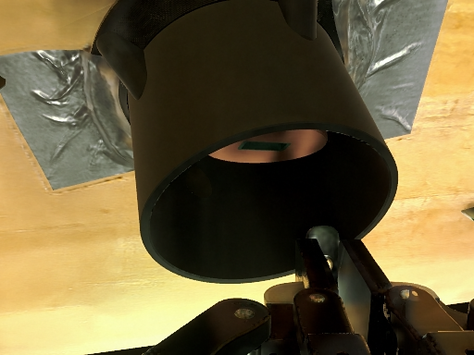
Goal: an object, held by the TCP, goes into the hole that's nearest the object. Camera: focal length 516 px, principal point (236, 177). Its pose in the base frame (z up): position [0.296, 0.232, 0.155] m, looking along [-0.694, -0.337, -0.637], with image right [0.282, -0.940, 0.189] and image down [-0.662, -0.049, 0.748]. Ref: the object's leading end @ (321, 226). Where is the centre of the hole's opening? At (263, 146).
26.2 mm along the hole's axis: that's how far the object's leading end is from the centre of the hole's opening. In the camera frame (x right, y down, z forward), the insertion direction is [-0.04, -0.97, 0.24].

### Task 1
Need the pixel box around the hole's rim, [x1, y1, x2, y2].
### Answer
[240, 141, 287, 150]
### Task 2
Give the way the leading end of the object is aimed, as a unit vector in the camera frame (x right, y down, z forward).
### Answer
[-0.02, -0.98, 0.22]
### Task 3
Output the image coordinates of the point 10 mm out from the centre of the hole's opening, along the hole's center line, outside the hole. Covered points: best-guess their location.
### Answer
(265, 175)
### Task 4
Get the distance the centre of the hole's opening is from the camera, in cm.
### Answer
17.2 cm
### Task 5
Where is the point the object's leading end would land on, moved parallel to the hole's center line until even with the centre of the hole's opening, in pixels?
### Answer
(316, 152)
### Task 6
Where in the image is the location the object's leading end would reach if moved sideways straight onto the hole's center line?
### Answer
(267, 224)
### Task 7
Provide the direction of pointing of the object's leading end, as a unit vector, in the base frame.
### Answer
[0.49, -0.01, -0.87]
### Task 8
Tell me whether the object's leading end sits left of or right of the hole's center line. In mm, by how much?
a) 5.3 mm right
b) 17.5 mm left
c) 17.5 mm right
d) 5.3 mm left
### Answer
c
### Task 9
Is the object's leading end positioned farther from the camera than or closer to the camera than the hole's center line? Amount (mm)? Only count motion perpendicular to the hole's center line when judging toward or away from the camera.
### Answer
11.5 mm farther
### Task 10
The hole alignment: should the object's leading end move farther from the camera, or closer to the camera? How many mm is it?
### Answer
11.5 mm closer
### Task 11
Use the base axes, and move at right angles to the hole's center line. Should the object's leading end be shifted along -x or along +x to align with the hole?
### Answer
+x
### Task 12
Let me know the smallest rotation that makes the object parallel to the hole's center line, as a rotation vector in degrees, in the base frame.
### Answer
[0, 1, 0]
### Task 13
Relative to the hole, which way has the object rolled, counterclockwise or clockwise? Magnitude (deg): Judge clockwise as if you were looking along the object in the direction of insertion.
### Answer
12° counterclockwise
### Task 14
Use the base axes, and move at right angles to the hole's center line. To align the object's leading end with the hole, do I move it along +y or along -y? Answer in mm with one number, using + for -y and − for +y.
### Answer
-20.8
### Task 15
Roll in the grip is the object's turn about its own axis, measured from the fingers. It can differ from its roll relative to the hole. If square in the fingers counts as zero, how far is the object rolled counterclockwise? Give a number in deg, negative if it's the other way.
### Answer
-1
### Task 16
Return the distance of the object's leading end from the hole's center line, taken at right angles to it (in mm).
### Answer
21.0
